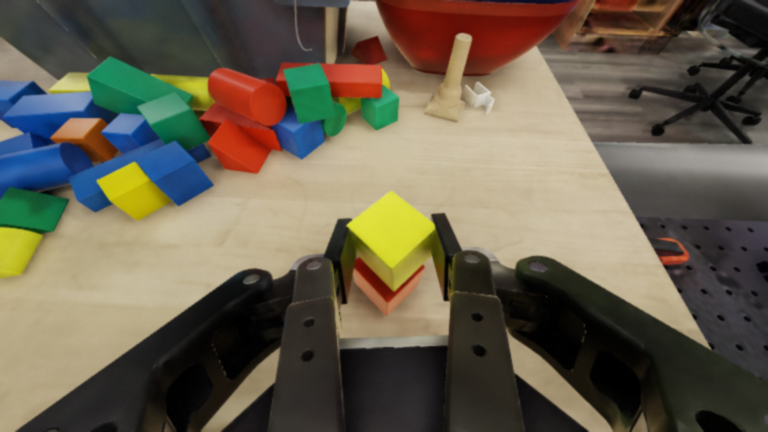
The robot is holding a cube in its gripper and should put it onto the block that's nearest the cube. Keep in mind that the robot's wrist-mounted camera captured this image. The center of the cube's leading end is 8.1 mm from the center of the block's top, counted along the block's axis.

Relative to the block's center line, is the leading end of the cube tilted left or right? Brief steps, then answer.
Leading end at [393, 254]
20 mm back along its center line: [392, 235]
If it were straight, that would be at [395, 235]
The difference has a component of 3.7 px left
At about 2.12 px/mm, that's 3.7 / 2.12 = 1.7 mm
Its rear end leans asin(1.7 / 20) = 5° that way, so its leading end points right
Answer: right

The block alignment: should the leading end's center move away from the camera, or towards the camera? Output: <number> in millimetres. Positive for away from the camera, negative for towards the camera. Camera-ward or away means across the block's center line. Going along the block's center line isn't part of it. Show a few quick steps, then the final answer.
Leading end at [393, 254], block at [388, 264]
Gap along the axis ≈ 8.1 mm
Pushed straight on, it lands at [392, 260]
Its miss has a component of 4.6 px away from the camera
Scale that way ≈ 1.66 px/mm
Offset = 4.6 / 1.66 = 2.8 mm
Answer: -2.8

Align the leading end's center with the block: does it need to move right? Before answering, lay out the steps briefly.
Leading end at [393, 254], block at [388, 264]
Gap along the axis ≈ 8.1 mm
Pushed straight on, it lands at [392, 260]
Its miss has a component of 4.5 px right
Scale that way ≈ 1.8 px/mm
Offset = 4.5 / 1.8 = 2.5 mm
Answer: no
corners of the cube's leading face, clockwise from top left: [355, 253], [393, 221], [432, 255], [393, 292]
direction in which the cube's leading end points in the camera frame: [0.07, 0.56, 0.83]
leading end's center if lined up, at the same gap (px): [388, 258]
